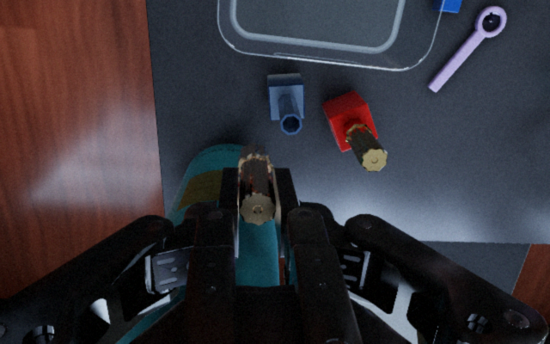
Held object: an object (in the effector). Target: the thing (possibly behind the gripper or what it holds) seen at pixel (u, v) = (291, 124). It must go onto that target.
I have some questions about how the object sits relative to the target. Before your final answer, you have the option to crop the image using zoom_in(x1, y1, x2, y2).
zoom_in(180, 70, 340, 230)
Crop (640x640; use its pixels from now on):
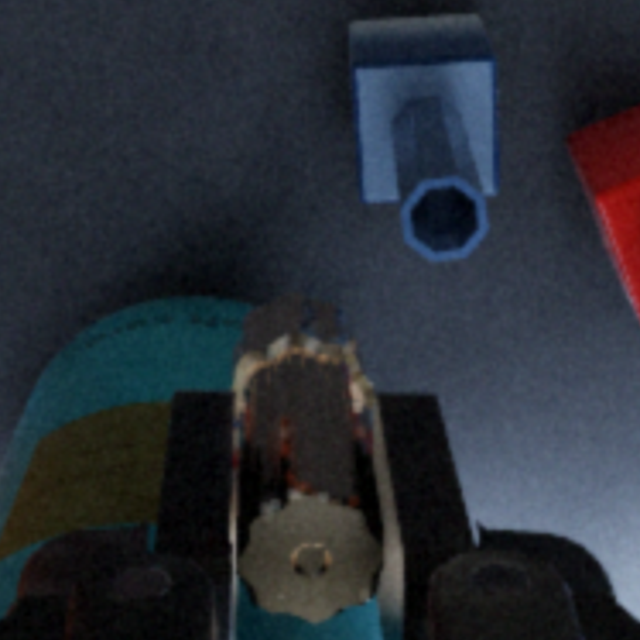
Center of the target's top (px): (444, 219)
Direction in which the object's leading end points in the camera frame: [-0.08, -0.43, 0.90]
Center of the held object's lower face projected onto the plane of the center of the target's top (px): (301, 276)
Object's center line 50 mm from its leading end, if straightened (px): (283, 541)
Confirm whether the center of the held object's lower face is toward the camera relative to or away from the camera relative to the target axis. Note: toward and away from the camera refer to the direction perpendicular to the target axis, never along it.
Away
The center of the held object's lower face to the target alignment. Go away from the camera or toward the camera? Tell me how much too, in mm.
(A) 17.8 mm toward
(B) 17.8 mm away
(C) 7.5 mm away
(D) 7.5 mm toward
D
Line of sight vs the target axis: 18.4 degrees
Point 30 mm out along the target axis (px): (458, 291)
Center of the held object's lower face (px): (296, 351)
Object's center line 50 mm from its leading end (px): (310, 544)
